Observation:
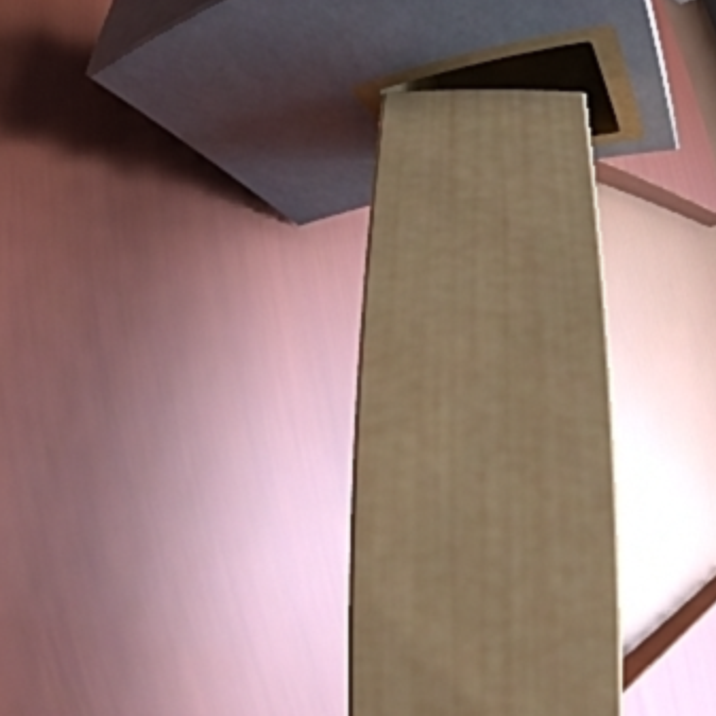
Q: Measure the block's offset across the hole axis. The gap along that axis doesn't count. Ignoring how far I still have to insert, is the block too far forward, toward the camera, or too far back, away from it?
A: It's too far back.
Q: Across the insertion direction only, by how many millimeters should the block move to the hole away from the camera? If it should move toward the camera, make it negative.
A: -4.3 mm
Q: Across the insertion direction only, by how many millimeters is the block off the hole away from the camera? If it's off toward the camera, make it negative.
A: +4.3 mm
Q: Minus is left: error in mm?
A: -4.5 mm
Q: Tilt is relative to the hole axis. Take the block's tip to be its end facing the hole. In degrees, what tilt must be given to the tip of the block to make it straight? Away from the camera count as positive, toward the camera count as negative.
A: -6°
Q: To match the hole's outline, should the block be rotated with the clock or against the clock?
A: against
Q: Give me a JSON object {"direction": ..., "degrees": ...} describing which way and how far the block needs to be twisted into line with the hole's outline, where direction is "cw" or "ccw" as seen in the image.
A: {"direction": "ccw", "degrees": 20}
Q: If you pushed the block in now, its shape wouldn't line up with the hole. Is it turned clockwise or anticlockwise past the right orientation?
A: It's turned clockwise past it.
